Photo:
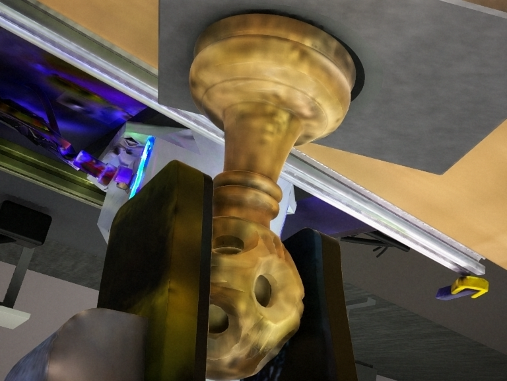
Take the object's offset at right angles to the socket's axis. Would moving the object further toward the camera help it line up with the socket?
No
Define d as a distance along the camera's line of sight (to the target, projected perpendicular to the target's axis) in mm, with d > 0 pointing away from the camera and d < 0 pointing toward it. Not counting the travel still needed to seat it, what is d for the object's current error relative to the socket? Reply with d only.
-2.5
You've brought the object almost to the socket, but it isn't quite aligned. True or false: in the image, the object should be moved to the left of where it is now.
False
